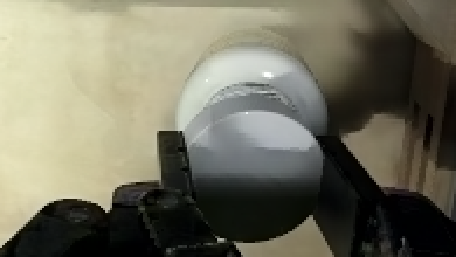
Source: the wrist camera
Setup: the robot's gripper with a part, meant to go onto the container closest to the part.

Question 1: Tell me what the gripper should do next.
Tilt the part's tail end 11° left and 7° to the near side, pivoting on its leading end. Move the part 1.3 mm right and 4.5 mm to the far side. Then push it straight on.

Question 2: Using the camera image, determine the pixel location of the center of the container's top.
(249, 143)

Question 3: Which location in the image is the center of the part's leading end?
(244, 161)

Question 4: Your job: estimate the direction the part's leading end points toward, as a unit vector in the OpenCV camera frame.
[0.02, -0.32, 0.95]

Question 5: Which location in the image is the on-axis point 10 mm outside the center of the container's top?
(249, 152)

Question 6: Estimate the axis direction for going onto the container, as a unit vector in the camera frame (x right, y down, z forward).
[0.21, -0.21, 0.95]

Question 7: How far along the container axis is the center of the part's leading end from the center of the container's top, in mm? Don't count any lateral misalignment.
Can't tell exactly at this size: probably 20 to 42 mm. A closer look would settle it.

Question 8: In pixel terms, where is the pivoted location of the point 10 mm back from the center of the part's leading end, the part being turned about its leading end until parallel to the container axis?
(244, 173)

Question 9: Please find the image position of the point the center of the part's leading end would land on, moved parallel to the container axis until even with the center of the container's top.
(245, 130)
